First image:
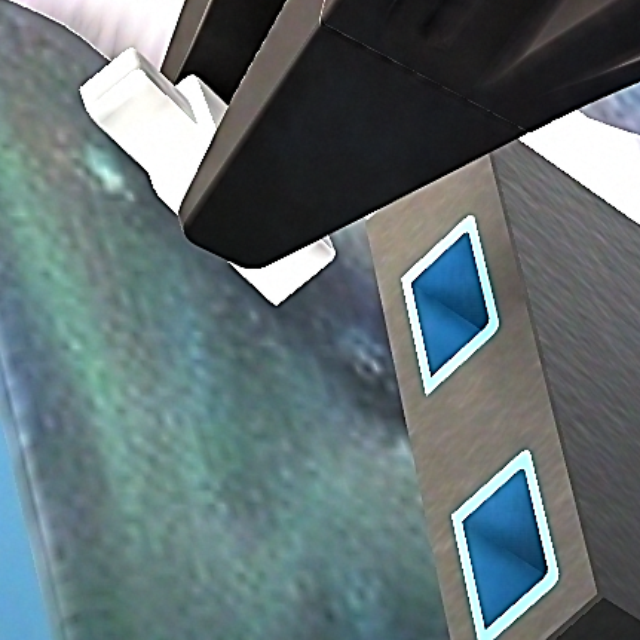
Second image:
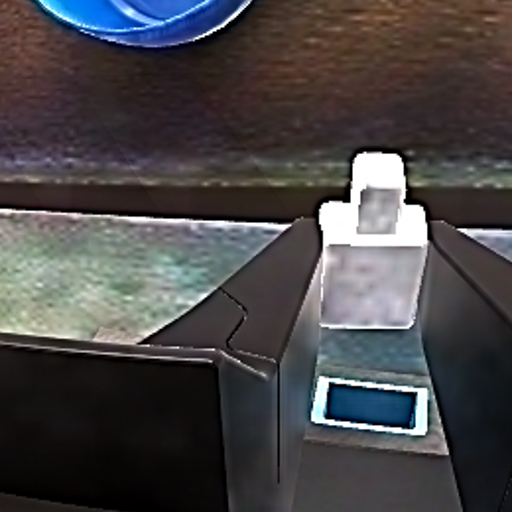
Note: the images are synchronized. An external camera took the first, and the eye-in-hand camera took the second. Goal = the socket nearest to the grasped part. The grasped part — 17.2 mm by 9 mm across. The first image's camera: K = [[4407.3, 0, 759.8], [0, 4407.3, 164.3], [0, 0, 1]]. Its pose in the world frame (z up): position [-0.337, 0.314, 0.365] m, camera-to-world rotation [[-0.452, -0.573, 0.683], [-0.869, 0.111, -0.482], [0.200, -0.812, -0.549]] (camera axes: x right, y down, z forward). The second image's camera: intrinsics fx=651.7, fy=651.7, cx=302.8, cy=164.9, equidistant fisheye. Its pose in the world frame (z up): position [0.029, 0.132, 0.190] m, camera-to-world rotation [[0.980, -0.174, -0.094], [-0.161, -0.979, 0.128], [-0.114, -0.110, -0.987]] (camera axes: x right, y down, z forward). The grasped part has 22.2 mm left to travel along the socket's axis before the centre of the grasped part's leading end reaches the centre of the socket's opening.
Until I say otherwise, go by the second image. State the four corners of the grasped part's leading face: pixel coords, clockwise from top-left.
[317, 290], [409, 292], [412, 330], [315, 328]
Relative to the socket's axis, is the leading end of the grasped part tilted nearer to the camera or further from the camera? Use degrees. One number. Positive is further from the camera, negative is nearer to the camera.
9.2
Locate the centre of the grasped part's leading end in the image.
[363, 310]
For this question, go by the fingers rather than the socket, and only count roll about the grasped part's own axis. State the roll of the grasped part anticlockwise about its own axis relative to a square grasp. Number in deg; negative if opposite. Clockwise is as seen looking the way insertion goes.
-0.9
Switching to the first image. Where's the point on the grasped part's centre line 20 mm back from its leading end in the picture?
[183, 139]
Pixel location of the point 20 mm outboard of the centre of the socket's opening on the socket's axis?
[323, 217]
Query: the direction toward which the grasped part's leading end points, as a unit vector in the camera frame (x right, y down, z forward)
[0.56, 0.60, 0.57]
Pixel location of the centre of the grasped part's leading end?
[294, 245]
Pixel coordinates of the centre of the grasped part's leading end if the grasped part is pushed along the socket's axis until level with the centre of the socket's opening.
[435, 339]
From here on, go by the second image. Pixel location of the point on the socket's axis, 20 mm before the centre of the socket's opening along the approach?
[382, 333]
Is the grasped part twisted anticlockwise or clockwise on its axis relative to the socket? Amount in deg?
7.3 degrees anticlockwise
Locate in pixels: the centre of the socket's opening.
[371, 405]
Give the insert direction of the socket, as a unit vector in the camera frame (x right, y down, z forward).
[-0.03, 0.88, 0.48]
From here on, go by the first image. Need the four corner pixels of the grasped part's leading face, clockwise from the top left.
[250, 231], [309, 182], [341, 260], [279, 309]
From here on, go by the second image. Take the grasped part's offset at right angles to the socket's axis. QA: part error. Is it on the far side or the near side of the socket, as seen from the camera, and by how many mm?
Far side, 3.1 mm
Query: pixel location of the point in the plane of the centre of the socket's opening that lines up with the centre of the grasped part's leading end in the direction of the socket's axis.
[353, 392]
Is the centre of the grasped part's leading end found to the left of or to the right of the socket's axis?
Left
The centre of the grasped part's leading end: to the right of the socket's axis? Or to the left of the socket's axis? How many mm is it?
3.8 mm left
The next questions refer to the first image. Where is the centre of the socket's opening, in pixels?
[449, 302]
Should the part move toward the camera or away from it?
away
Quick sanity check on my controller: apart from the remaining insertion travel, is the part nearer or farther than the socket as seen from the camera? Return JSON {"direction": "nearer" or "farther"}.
{"direction": "nearer"}
